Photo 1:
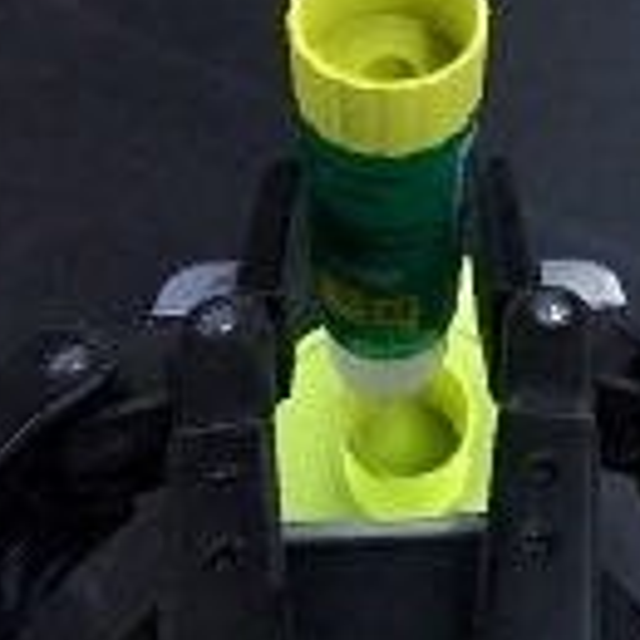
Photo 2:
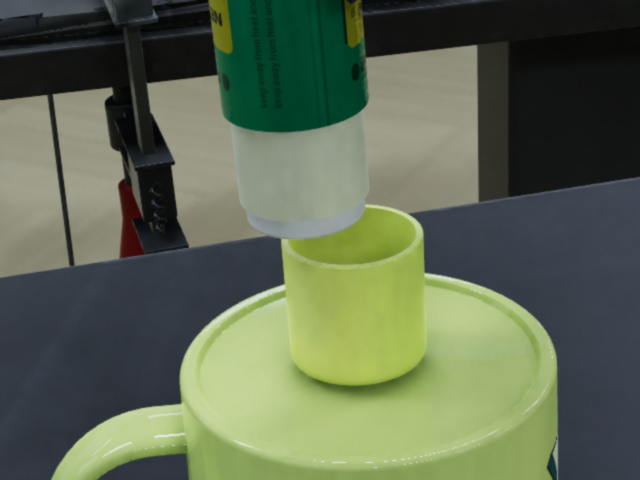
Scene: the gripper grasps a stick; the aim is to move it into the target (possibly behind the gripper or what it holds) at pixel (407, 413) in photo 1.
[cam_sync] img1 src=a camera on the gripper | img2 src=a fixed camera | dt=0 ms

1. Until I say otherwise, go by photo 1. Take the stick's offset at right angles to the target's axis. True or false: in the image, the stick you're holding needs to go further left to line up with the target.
False

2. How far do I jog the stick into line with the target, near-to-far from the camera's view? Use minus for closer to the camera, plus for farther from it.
-11.3 mm

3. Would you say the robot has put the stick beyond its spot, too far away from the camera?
Yes
